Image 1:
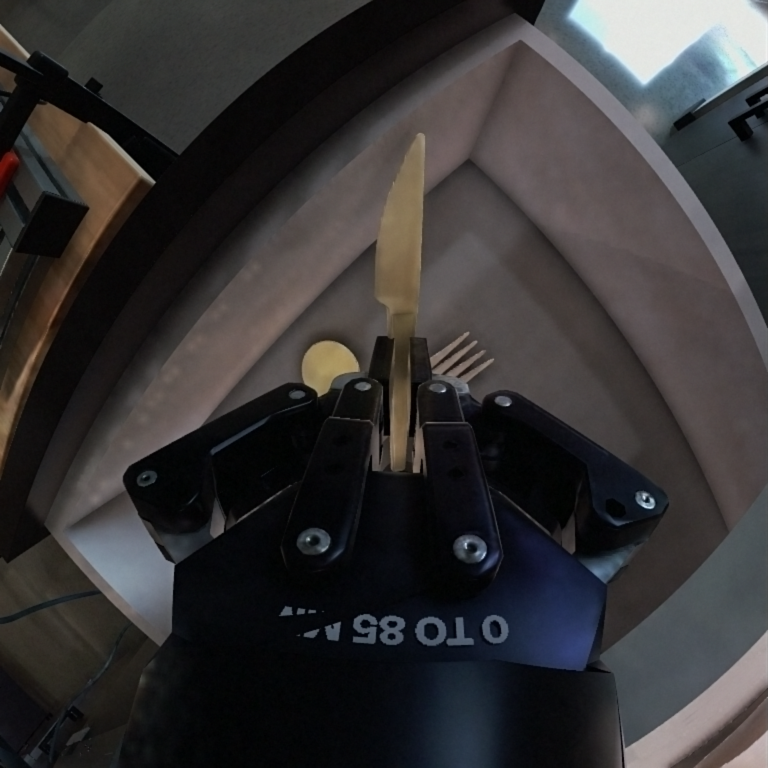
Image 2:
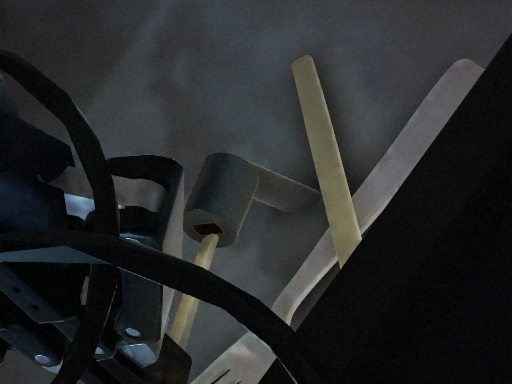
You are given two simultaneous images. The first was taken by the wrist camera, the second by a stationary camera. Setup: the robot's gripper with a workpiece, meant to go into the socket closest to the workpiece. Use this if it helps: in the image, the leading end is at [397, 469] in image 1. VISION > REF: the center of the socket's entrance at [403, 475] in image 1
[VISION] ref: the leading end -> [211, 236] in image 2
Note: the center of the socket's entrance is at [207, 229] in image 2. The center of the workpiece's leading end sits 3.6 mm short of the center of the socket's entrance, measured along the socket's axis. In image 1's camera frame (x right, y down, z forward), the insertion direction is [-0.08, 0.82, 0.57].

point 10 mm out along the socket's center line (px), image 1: [405, 461]
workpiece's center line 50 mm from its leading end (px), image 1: [401, 389]
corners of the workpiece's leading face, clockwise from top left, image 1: [390, 469], [403, 467], [405, 470], [391, 472]
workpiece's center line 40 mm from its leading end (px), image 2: [179, 329]
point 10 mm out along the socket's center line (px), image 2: [198, 251]
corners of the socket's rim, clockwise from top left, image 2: [191, 225], [216, 222], [224, 233], [199, 235]
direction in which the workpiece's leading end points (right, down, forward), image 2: [0.25, -0.76, 0.61]
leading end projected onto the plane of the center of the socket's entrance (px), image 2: [214, 228]
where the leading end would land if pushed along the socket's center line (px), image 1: [397, 474]

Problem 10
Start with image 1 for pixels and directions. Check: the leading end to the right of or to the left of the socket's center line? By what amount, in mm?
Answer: left, 3 mm

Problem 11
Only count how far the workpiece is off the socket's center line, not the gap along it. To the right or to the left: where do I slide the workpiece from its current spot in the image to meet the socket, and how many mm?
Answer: To the right, 3 mm

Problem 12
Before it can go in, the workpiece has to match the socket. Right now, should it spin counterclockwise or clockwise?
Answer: clockwise

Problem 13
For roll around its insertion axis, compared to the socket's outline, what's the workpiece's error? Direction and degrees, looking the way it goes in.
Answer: Counterclockwise 18°

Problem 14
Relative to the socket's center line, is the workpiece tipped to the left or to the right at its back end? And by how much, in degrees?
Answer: left, 4°

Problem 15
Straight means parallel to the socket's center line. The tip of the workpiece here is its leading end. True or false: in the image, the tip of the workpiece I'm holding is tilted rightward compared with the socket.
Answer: True

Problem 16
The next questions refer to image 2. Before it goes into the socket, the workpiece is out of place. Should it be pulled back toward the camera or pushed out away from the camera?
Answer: Pushed out
